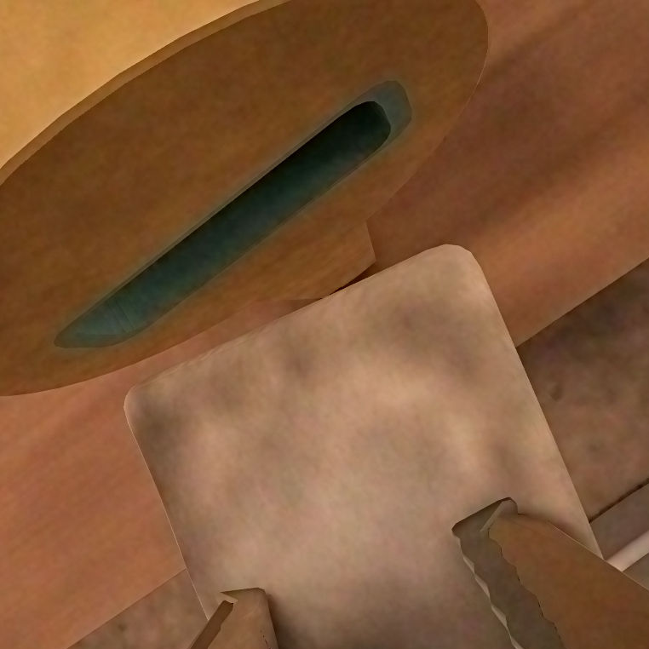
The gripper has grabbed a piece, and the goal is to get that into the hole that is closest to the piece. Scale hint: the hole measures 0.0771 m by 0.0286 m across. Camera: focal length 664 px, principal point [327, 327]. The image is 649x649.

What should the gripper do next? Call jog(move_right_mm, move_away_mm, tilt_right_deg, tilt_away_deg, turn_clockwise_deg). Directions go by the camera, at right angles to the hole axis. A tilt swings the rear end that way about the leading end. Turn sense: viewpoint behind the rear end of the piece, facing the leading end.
jog(0.5, 10.9, 11, -4, 2)
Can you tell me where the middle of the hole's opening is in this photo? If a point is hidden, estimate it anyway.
[236, 230]
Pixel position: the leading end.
[289, 315]
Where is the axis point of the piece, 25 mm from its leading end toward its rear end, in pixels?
[340, 439]
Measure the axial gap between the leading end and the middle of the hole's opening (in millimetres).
24 mm
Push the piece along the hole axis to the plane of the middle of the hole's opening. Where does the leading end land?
[223, 215]
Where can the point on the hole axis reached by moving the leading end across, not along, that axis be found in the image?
[297, 322]
